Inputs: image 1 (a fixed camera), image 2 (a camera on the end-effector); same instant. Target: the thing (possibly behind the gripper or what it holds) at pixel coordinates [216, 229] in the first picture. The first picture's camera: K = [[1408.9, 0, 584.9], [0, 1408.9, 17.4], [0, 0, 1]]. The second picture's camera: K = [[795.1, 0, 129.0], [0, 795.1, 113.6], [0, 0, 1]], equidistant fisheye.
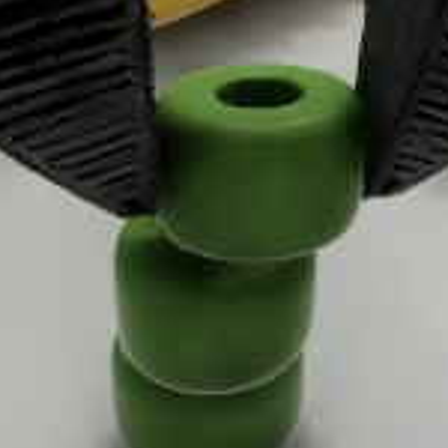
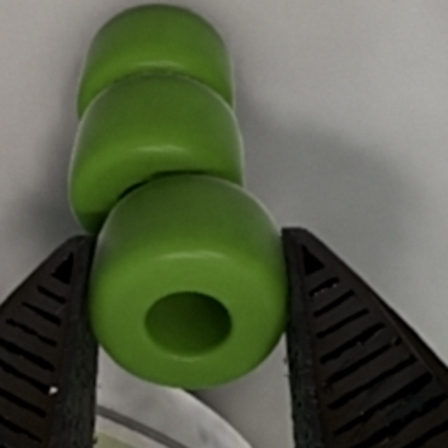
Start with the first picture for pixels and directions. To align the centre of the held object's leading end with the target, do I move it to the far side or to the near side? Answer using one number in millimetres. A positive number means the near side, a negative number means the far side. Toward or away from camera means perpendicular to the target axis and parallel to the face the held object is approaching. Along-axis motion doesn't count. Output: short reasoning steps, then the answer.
The first picture: leading end at [259, 221], target at [216, 229]
The second picture: leading end at [190, 243], target at [154, 210]
Let g be the gap along the axis, d the offset away from the first picture's camera, and s the offset to the right in the first picture
s ≈ 5.8 mm
In the first picture it looks 0.8 mm out along the axis: 0.79 g + 0.61 d - 0.01 s = 0.8
In the second picture it looks 4.7 mm out along the axis: 0.71 g - 0.71 d - 0.02 s = 4.7
Solving: g = 3.6 mm, d = -3.2 mm
Answer: -3.2
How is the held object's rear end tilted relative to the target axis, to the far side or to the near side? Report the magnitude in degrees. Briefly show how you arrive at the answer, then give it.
If it were straight, the held object would be seen about 52° from end-on
It's seen about 64° from end-on
Its rear end leans 64 - 52 = 12° to the far side, so its leading end points to the near side
Answer: far side, 12°
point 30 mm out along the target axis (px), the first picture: [214, 45]
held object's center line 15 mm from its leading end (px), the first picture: [259, 120]
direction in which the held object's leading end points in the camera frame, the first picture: [-0.07, 0.95, 0.30]
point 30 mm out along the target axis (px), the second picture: [141, 374]
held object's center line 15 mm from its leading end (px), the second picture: [188, 306]
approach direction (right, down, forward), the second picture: [0.08, -0.62, 0.78]
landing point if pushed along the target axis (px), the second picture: [190, 227]
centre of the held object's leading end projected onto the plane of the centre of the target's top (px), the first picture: [259, 242]
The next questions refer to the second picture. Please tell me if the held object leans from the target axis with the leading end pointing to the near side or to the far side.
far side
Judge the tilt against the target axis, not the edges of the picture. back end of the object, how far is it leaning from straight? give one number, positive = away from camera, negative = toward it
-12°
